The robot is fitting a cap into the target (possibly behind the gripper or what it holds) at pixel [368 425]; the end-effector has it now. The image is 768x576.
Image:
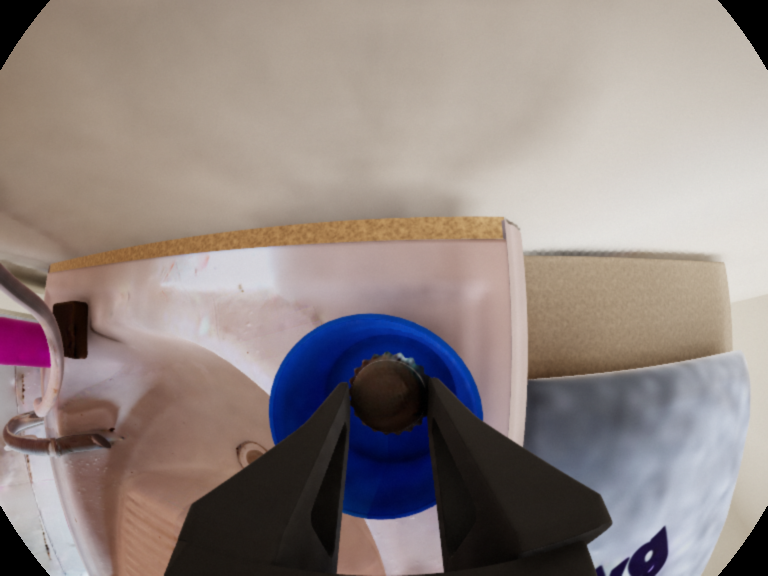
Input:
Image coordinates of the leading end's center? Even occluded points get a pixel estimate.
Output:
(389, 394)

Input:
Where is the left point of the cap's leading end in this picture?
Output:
(347, 392)

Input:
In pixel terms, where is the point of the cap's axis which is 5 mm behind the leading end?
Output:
(387, 397)

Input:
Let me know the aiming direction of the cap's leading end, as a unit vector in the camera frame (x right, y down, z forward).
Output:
[0.19, 0.11, 0.98]

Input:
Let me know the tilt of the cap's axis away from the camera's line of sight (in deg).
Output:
17 degrees

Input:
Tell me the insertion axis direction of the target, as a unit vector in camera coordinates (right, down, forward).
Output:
[0.16, 0.18, 0.97]

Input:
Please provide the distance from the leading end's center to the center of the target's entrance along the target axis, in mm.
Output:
8.6 mm

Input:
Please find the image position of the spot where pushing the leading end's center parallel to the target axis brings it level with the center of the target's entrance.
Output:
(392, 391)

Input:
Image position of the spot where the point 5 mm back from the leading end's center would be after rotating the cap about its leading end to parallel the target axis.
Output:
(387, 396)

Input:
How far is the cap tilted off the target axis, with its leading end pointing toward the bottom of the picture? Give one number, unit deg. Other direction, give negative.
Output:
-4

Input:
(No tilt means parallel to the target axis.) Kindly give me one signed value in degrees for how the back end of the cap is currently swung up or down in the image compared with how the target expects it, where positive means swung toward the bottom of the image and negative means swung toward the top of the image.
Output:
+4°

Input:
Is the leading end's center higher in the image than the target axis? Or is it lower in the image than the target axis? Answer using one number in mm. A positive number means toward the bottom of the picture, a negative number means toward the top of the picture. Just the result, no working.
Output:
-15.2

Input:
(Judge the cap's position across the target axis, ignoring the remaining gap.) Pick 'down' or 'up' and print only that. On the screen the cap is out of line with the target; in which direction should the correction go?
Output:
down
